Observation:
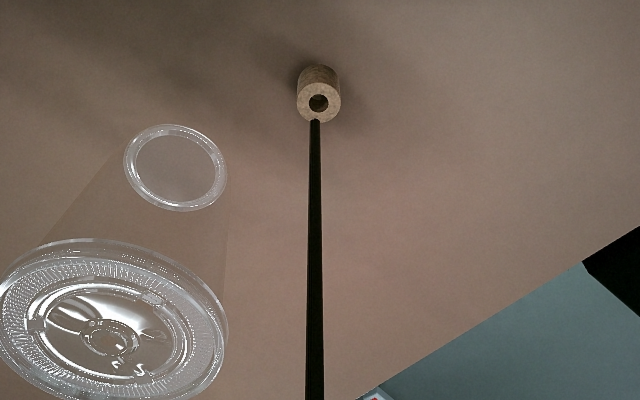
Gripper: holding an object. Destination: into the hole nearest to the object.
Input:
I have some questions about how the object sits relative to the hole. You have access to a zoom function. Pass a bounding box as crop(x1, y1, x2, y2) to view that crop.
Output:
crop(260, 60, 360, 160)
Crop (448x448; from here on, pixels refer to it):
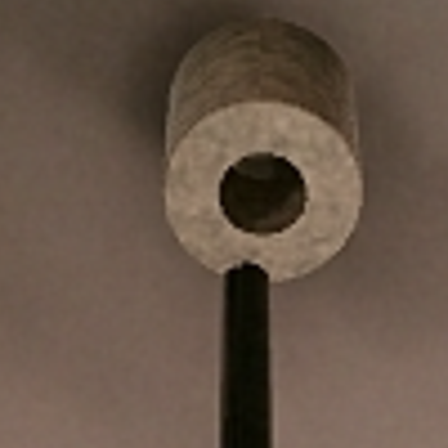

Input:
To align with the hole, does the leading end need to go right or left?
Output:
Right

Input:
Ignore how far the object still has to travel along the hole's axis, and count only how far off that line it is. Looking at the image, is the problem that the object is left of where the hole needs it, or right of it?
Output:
It's left of it.

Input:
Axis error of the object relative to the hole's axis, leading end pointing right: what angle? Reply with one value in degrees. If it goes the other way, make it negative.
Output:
0

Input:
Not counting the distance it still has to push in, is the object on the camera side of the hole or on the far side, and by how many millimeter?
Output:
On the far side, 4.1 mm.

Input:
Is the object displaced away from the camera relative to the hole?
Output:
Yes

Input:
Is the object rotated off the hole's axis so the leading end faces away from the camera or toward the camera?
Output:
Toward

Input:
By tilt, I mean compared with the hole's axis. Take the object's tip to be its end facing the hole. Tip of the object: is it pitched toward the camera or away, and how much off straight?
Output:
Toward, 2°
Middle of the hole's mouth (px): [262, 194]
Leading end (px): [245, 283]
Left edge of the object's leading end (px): [221, 283]
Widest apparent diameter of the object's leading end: 48 px
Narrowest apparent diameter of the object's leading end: 42 px
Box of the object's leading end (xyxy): [221, 261, 270, 304]
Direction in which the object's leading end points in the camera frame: [-0.01, -0.61, 0.79]
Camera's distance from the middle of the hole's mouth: 30.4 cm
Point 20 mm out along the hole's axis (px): [263, 270]
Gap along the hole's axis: 15.3 mm
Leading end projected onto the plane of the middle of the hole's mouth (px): [246, 225]
